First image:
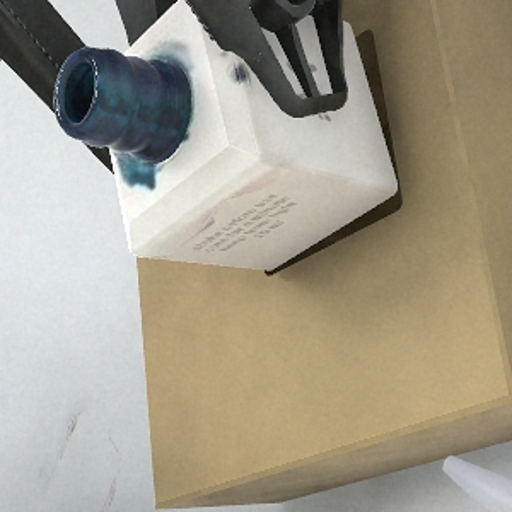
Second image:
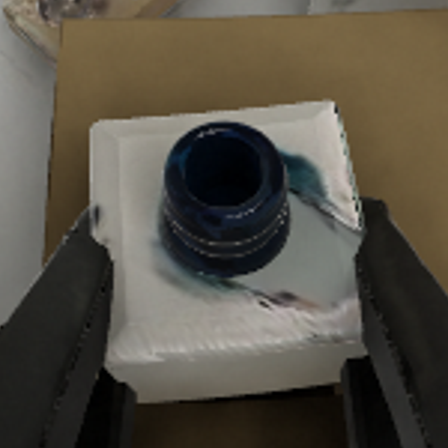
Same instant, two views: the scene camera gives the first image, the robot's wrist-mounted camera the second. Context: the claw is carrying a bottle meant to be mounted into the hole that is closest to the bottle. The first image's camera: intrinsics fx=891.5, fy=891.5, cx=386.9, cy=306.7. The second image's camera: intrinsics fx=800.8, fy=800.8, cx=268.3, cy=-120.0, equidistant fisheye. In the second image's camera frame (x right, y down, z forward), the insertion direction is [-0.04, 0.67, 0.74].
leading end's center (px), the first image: [311, 151]
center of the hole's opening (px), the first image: [316, 156]
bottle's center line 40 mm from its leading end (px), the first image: [84, 93]
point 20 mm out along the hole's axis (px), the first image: [216, 123]
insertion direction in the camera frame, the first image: [0.67, 0.12, 0.73]
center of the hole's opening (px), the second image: [235, 294]
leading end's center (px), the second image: [231, 294]
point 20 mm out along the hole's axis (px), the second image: [235, 259]
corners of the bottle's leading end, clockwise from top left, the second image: [119, 208], [321, 188], [357, 380], [131, 404]
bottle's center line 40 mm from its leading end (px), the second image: [223, 173]
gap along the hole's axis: 1.6 mm
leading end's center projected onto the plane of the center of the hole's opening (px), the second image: [231, 296]
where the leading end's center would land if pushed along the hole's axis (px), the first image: [318, 154]
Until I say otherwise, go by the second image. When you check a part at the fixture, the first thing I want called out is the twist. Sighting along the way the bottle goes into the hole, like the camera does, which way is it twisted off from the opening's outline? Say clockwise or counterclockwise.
counterclockwise
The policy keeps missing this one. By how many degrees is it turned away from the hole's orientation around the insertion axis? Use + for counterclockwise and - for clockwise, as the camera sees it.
4.0°
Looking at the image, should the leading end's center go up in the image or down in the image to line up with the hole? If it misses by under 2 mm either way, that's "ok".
ok
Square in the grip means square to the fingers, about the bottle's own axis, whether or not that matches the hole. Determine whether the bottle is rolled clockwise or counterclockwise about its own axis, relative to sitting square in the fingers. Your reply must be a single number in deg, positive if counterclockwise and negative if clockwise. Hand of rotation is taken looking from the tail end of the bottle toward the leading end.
5.7
